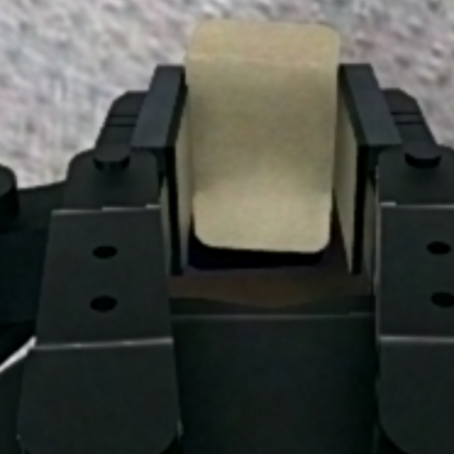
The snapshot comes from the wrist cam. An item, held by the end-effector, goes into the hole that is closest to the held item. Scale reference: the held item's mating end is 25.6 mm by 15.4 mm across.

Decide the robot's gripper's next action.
Twist the item 8° counterclockwise, as seen from its rear end. Move the item 0.17 cm left. Then slide it straight in.

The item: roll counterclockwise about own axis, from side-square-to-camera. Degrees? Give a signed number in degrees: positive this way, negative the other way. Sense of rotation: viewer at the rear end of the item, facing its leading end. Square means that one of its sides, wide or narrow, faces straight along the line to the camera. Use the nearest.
-6

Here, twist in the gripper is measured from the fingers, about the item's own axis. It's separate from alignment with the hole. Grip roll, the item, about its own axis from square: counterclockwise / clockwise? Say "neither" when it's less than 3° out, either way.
clockwise
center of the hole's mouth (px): (254, 235)
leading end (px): (263, 226)
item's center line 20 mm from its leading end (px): (263, 144)
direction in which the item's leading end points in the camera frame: [0.00, 0.87, 0.49]
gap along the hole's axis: 0.24 cm
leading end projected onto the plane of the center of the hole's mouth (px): (263, 235)
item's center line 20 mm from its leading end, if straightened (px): (262, 146)
